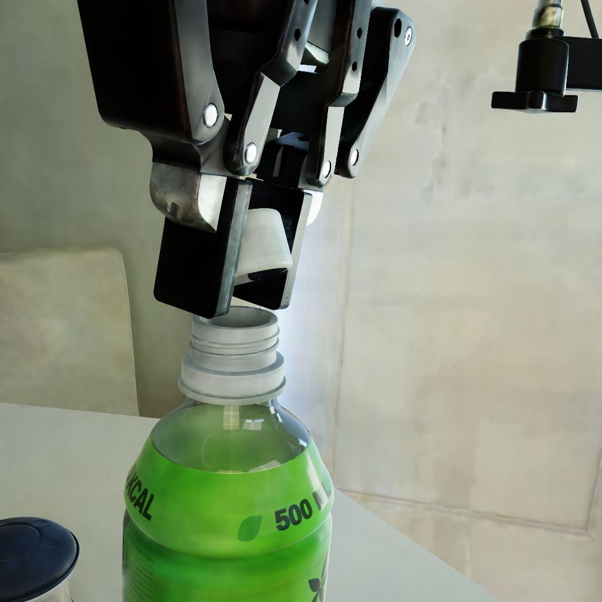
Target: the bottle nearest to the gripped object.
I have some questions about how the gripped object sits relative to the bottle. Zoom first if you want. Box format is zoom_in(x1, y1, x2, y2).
zoom_in(160, 210, 320, 370)
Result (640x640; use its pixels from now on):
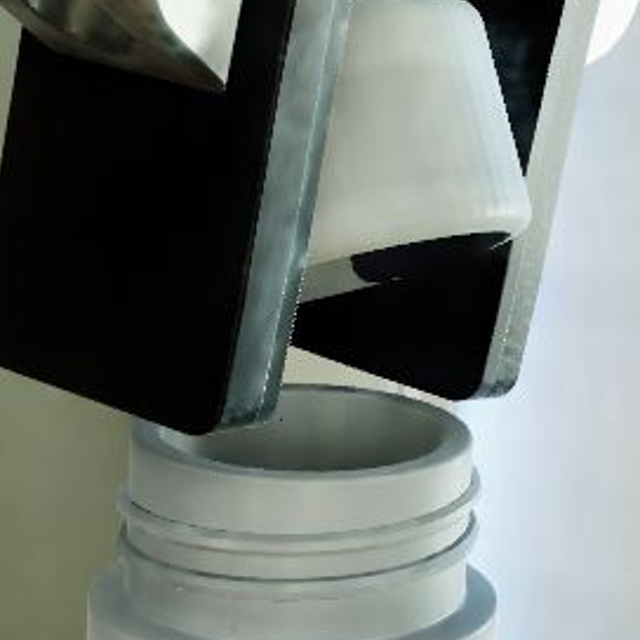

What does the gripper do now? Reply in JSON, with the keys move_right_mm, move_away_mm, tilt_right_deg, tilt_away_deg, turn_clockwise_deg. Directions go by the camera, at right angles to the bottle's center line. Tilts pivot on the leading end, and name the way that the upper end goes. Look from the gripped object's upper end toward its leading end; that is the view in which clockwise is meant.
{"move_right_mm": -2.1, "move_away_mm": 0.3, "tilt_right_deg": 15, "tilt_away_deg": -19, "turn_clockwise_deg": 0}
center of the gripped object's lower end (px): [335, 277]
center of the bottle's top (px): [302, 427]
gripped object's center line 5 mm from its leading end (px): [319, 210]
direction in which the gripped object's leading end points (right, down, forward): [0.24, 0.97, -0.04]
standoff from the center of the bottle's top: 11.5 mm
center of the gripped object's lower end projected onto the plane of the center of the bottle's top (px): [331, 429]
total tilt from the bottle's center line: 24.3 degrees
